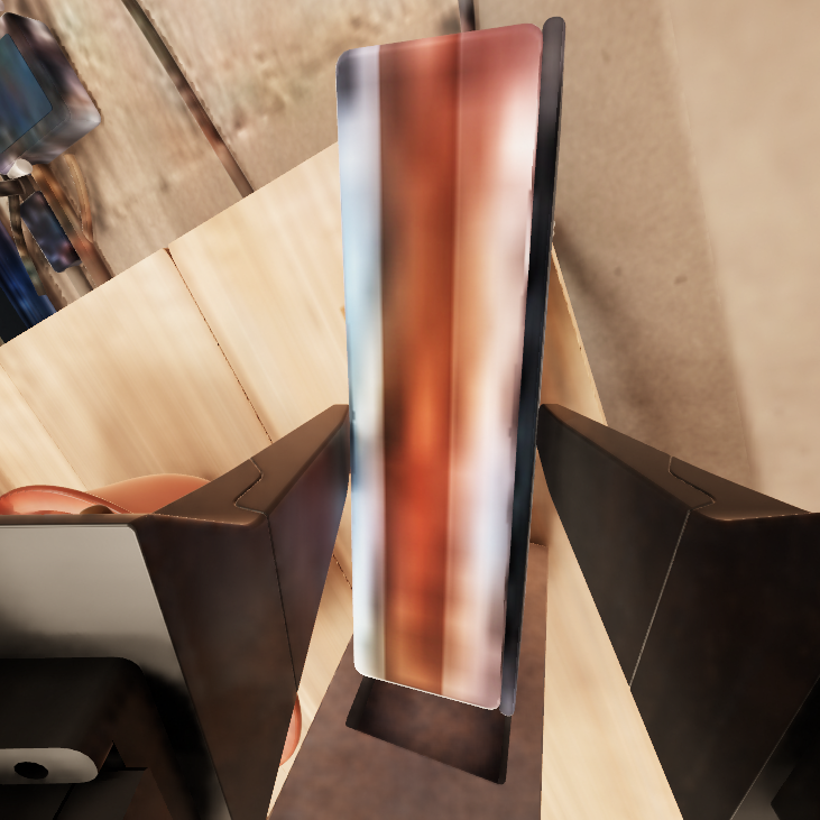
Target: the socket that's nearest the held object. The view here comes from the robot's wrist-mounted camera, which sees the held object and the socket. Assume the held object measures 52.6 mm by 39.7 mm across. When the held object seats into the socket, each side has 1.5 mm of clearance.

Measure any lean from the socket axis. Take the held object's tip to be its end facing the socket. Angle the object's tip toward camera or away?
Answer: away

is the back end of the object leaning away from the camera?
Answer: yes

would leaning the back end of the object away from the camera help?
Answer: no

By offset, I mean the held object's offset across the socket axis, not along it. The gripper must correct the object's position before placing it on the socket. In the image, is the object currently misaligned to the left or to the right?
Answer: To the right

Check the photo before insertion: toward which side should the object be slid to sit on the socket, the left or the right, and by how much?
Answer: The left, 0.8 mm

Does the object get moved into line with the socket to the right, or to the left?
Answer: left

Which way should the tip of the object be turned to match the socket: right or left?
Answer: Left

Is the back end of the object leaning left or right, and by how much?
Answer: Left, 6°
